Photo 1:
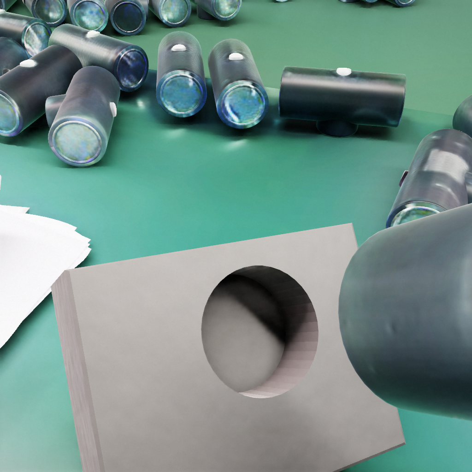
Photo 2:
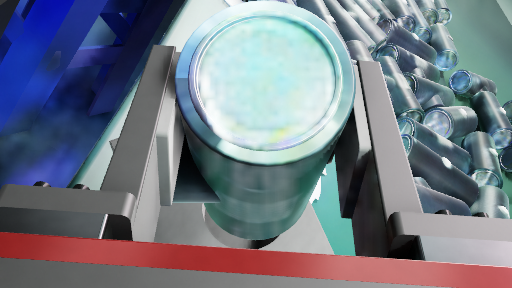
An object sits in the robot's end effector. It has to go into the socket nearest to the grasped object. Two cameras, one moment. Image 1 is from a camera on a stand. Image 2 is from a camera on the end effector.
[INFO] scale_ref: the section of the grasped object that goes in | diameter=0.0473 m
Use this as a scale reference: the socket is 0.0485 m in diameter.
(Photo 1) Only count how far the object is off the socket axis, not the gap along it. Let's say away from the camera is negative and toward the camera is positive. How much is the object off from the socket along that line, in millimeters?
-8 mm

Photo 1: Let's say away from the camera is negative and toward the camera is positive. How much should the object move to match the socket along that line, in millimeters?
+8 mm
